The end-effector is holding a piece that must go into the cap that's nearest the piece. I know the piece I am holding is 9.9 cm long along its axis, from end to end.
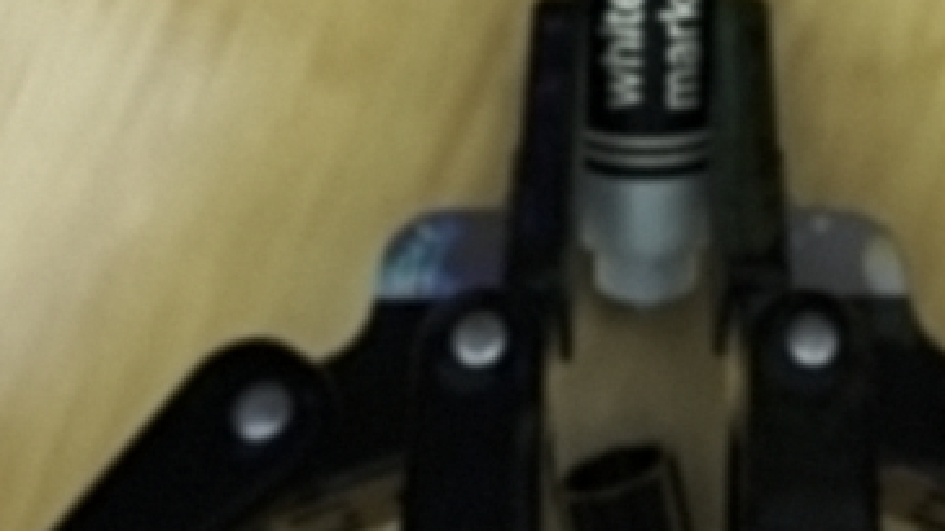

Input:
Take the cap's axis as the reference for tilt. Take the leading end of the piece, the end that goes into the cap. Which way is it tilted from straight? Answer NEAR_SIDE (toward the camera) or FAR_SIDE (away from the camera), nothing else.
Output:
FAR_SIDE
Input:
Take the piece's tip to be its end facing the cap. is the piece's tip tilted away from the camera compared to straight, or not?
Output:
yes
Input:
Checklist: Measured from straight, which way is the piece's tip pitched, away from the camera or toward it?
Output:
The tip is pitched 13° away from the camera.
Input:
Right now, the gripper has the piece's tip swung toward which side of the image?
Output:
Left
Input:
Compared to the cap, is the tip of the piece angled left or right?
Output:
Left.
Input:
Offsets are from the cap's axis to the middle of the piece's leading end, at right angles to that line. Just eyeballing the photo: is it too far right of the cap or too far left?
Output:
It's too far right.
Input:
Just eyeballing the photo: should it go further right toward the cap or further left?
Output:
It should go further left.
